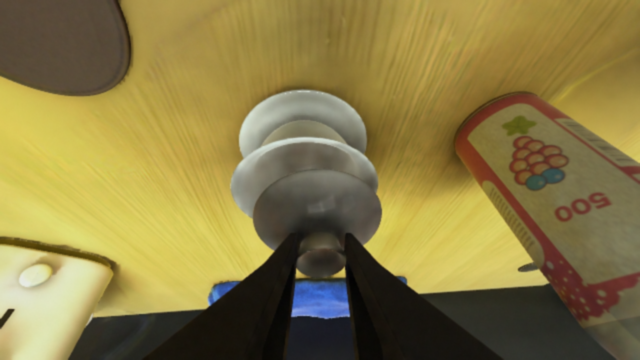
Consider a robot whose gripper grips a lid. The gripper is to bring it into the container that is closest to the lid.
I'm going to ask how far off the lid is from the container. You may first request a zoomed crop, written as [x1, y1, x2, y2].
[160, 70, 430, 340]
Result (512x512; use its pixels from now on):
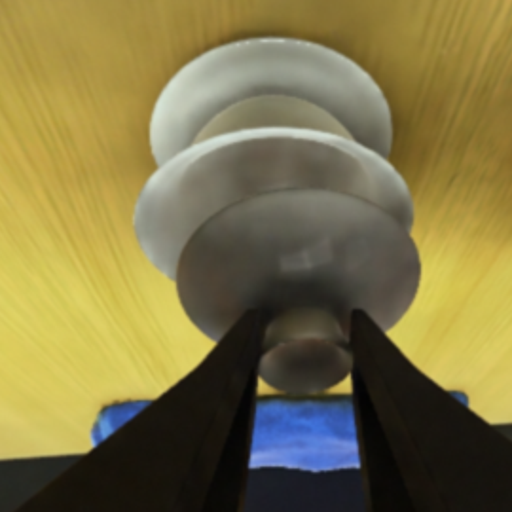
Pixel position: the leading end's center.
x=299, y=285
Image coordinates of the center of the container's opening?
x=276, y=237
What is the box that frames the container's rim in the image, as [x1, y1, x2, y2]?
[145, 137, 403, 301]
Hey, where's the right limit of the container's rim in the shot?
x=403, y=229
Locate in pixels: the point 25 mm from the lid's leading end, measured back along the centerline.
x=304, y=355
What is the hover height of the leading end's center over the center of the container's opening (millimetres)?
15 mm
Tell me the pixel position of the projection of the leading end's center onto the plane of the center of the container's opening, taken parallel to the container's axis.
x=296, y=247
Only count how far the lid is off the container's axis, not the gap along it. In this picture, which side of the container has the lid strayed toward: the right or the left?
It has strayed toward the right.
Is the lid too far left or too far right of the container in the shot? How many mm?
Right, 6 mm
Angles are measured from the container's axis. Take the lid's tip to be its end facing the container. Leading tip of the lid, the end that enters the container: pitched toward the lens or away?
Away
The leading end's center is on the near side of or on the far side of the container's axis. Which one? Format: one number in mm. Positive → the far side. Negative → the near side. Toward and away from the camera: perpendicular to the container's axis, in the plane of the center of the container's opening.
6
